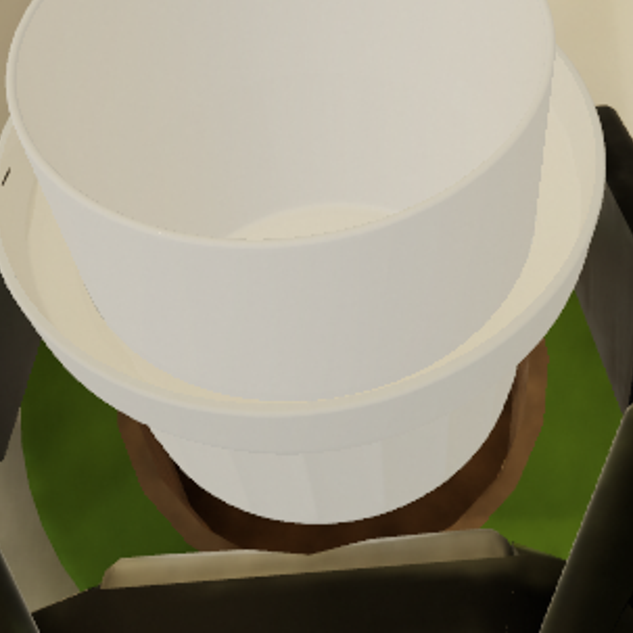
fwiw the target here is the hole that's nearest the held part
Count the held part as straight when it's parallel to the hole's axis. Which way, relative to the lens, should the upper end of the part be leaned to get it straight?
Toward the lens

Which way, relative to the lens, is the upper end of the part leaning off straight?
Away from the lens

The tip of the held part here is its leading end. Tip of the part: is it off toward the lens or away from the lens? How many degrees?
Toward the lens, 12°
